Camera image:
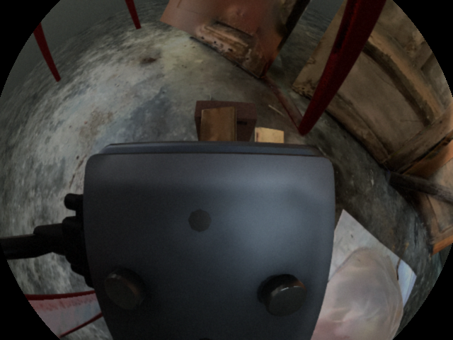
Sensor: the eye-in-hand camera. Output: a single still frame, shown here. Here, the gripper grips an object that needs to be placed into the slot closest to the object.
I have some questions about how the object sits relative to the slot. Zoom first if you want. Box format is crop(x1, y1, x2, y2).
crop(160, 40, 280, 160)
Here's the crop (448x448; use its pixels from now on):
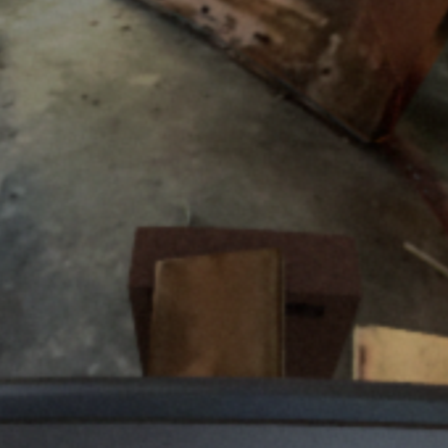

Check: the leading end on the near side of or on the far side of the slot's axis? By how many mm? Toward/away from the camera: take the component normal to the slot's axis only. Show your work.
Leading end at [219, 259], slot at [267, 308]
Gap along the axis ≈ 1.6 mm
Pushed straight in, it lands at [219, 255]
Its miss has a component of 52.6 px to the near side
Scale that way ≈ 1.65 px/mm
Offset = 52.6 / 1.65 = 31.9 mm
Answer: Near side, 31.9 mm

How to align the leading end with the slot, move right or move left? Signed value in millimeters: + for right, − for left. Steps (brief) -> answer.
Leading end at [219, 259], slot at [267, 308]
Gap along the axis ≈ 1.6 mm
Pushed straight in, it lands at [219, 255]
Its miss has a component of 48.6 px left
Scale that way ≈ 2.65 px/mm
Offset = 48.6 / 2.65 = 18.3 mm
Answer: +18.3

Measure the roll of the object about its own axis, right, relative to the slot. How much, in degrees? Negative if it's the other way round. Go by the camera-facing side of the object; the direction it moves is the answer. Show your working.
Across its leading end, its midline runs from [159, 267] to [281, 252]
Matched to the slot, that would run from [156, 257] to [282, 261]
So it's rolled about 14° left
Answer: -14
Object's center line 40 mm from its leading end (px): [216, 354]
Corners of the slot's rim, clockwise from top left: [210, 299], [326, 305], [322, 318], [210, 313]
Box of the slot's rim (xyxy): [210, 299, 326, 318]
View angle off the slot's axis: 53°
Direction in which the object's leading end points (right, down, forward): [0.01, -0.95, 0.31]
